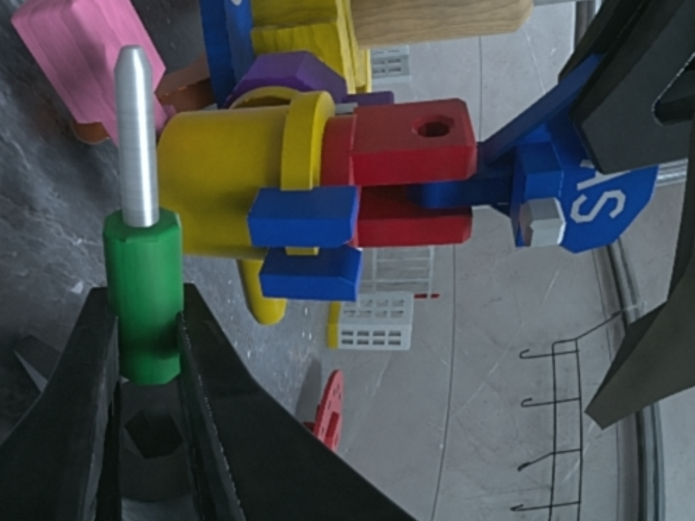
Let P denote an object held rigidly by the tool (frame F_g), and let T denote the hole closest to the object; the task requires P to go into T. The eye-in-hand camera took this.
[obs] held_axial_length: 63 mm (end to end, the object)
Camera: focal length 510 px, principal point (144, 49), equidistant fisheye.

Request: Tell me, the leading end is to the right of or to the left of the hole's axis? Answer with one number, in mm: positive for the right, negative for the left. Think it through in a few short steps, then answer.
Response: Leading end at (149, 365), hole at (155, 431)
Gap along the axis ≈ 27.8 mm
Pushed straight in, it lands at (181, 432)
Its miss has a component of 22.6 px to the right
Scale that way ≈ 4.28 px/mm
Offset = 22.6 / 4.28 = 5.3 mm
Answer: 5.3
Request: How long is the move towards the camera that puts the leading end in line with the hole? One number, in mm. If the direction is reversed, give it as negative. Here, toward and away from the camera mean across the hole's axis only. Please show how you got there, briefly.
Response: Leading end at (149, 365), hole at (155, 431)
Gap along the axis ≈ 27.8 mm
Pushed straight in, it lands at (181, 432)
Its miss has a component of 11.5 px nearer to the camera
Scale that way ≈ 3.33 px/mm
Offset = 11.5 / 3.33 = 3.5 mm
Answer: -3.5
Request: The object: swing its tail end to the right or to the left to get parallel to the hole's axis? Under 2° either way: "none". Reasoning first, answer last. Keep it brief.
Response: Leading end at (149, 365)
50 mm back along its center line: (135, 127)
If it were straight, that would be at (62, 153)
The difference has a component of 80.3 px to the right
At about 6.49 px/mm, that's 80.3 / 6.49 = 12.4 mm
Its tail end leans asin(12.4 / 50) = 14° that way, so its leading end points to the left
Answer: Left
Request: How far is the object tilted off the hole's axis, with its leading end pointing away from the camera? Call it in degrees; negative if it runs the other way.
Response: -4
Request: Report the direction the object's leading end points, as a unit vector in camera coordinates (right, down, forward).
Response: [0.05, 0.99, 0.13]
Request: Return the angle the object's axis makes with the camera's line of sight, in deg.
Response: 47°
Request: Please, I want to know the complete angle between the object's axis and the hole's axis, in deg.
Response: 15°
